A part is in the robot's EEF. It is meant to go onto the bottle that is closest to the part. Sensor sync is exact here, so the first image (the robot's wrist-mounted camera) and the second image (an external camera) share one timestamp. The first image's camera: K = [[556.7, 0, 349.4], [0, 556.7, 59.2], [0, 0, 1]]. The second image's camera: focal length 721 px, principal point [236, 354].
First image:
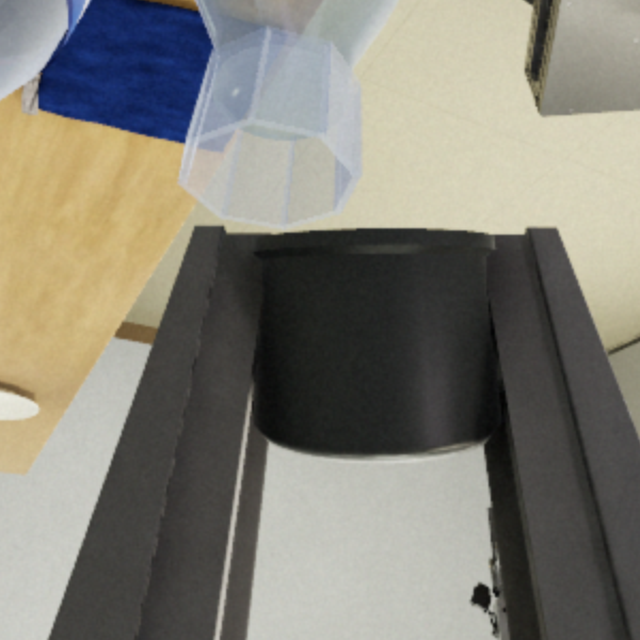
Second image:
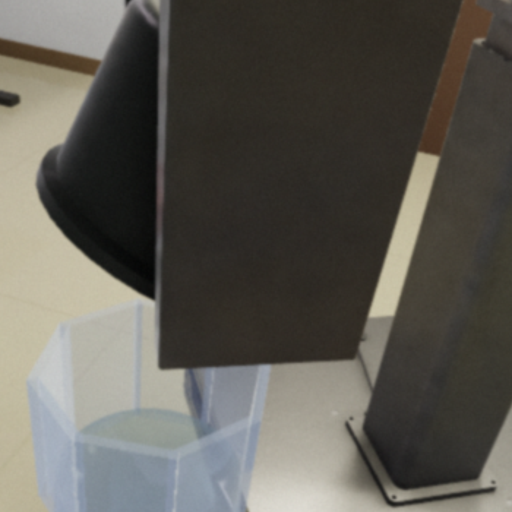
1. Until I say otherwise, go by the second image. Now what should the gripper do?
Swing the part's tail end 25° left and 3° toward the camera, pivoting on its leading end. Shift the part 17.6 mm toward the camera. Then push it straight on.
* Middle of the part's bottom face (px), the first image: [372, 240]
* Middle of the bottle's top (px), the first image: [268, 180]
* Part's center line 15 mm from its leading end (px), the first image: [374, 345]
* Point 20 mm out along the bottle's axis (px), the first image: [252, 297]
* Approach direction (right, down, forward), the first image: [0.00, -0.67, 0.74]
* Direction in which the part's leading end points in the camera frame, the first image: [-0.01, -0.92, 0.38]
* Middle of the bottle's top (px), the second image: [154, 368]
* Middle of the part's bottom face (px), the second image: [167, 234]
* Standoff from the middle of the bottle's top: 9.5 mm
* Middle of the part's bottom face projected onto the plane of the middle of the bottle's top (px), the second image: [165, 292]
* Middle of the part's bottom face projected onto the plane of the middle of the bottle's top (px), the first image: [370, 190]
